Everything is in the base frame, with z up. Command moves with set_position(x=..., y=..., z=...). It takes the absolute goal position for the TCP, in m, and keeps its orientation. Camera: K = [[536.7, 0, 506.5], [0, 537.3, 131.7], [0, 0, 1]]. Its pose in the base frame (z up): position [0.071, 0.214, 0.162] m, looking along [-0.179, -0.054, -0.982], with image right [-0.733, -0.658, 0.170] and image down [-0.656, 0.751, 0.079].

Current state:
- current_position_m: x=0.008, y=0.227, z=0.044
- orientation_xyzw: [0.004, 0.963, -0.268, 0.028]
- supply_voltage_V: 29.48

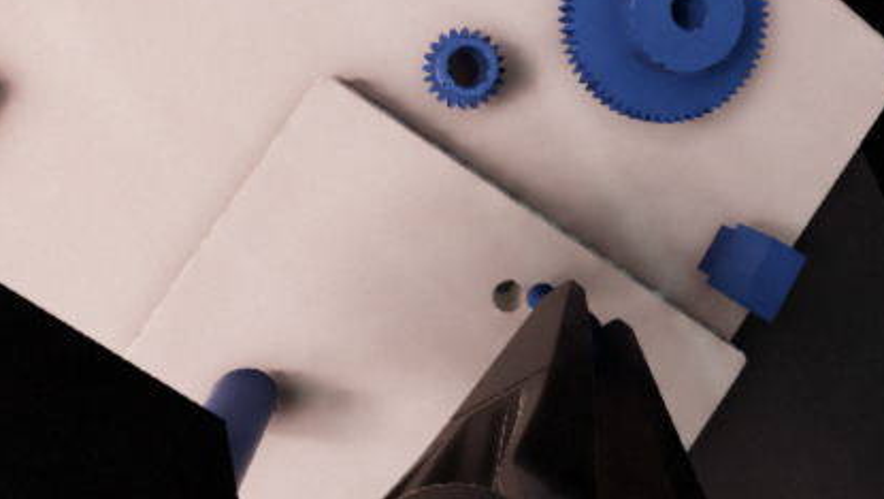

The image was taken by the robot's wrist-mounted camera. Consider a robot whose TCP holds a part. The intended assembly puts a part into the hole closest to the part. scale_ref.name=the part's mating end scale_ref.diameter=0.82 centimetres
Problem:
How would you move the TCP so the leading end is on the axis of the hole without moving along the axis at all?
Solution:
set_position(x=0.014, y=0.233, z=0.044)

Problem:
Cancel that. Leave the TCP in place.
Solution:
set_position(x=0.008, y=0.227, z=0.044)

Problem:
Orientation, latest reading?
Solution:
[0.004, 0.963, -0.268, 0.028]
